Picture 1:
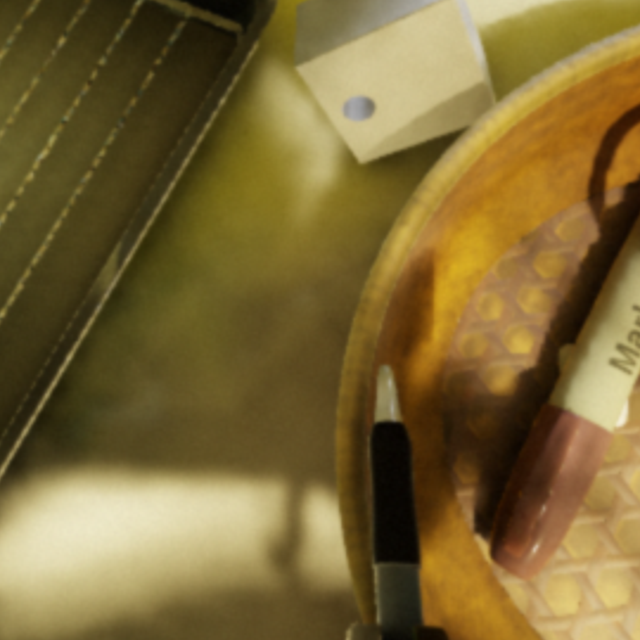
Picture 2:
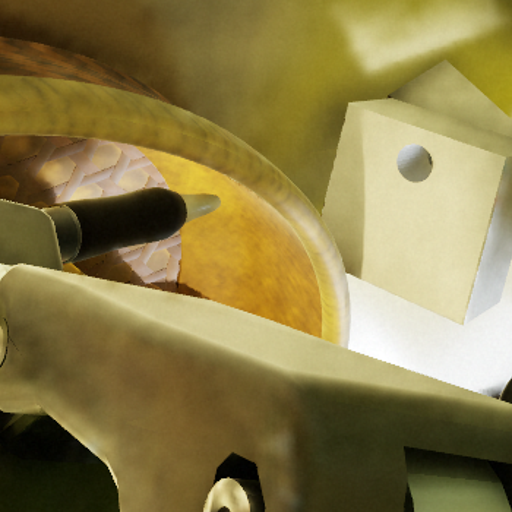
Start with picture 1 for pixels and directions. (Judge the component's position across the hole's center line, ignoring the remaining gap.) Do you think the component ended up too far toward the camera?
No
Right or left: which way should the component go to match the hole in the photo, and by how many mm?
Left, 3.5 mm
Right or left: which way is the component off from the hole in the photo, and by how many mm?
Right, 3.5 mm
